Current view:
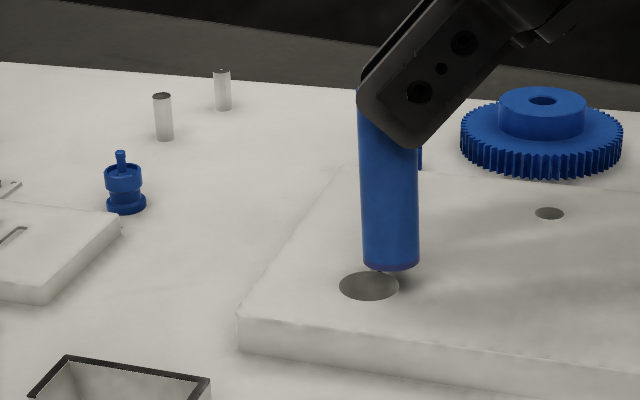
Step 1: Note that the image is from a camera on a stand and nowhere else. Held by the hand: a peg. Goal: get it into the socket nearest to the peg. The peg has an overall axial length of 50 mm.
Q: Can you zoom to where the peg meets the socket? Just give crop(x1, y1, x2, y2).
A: crop(310, 120, 540, 350)
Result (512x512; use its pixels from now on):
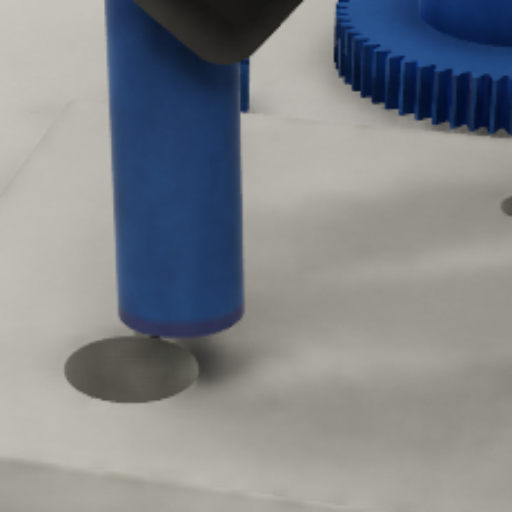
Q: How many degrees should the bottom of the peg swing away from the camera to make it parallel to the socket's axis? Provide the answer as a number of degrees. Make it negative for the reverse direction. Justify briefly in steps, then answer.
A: Bottom at x=181, y=315
30 mm back along its center line: x=174, y=88
If it were straight, that would be at x=181, y=97
The difference has a component of 10.2 px away from the camera
At about 3.29 px/mm, that's 10.2 / 3.29 = 3.1 mm
Its top leans asin(3.1 / 30) = 6° that way, so its bottom points toward the camera
=> 6
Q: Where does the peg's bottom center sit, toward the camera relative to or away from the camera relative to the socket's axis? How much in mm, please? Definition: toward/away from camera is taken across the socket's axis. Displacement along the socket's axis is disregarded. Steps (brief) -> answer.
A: Bottom at x=181, y=315, socket at x=131, y=368
Gap along the axis ≈ 6.5 mm
Pushed straight in, it lands at x=181, y=359
Its miss has a component of 8.3 px away from the camera
Scale that way ≈ 3.96 px/mm
Offset = 8.3 / 3.96 = 2.1 mm
=> away, 2.1 mm
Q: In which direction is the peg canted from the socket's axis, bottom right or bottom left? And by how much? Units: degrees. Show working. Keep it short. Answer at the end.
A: Bottom at x=181, y=315
30 mm back along its center line: x=174, y=88
If it were straight, that would be at x=181, y=97
The difference has a component of 7.2 px left
At about 8.26 px/mm, that's 7.2 / 8.26 = 0.9 mm
Its top leans asin(0.9 / 30) = 2° that way, so its bottom points right
=> right, 2°
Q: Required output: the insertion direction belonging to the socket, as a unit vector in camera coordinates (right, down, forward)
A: [0.03, 0.90, 0.43]
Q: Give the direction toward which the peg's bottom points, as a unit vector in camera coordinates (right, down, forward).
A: [0.05, 0.94, 0.33]
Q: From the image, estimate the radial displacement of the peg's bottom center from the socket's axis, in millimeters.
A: 6.7 mm
